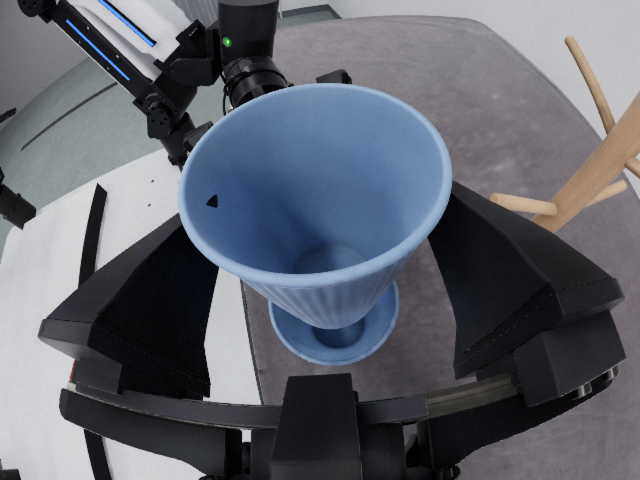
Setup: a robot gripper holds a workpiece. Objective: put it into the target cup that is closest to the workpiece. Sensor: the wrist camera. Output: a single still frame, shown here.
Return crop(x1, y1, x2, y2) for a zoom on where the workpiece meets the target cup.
crop(140, 80, 530, 470)
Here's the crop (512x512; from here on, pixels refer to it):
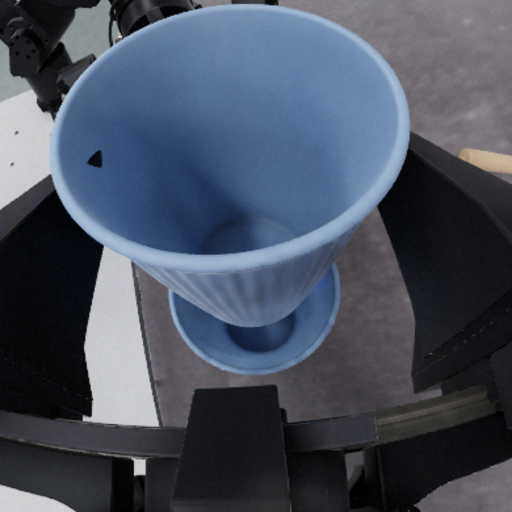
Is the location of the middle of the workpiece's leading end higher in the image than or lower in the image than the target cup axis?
Higher
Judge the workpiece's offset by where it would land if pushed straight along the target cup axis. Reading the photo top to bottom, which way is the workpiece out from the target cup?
Toward the top
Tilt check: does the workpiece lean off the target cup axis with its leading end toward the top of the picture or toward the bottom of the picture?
Down
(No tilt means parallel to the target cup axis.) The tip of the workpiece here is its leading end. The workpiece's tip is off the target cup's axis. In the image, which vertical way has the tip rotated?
Down
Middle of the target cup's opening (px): (253, 287)
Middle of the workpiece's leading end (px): (251, 269)
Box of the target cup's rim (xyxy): [173, 213, 334, 369]
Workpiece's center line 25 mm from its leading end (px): (247, 247)
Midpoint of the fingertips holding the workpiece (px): (230, 133)
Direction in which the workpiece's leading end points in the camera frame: [0.10, 0.50, 0.86]
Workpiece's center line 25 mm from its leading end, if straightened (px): (248, 252)
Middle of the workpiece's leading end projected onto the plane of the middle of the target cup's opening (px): (252, 271)
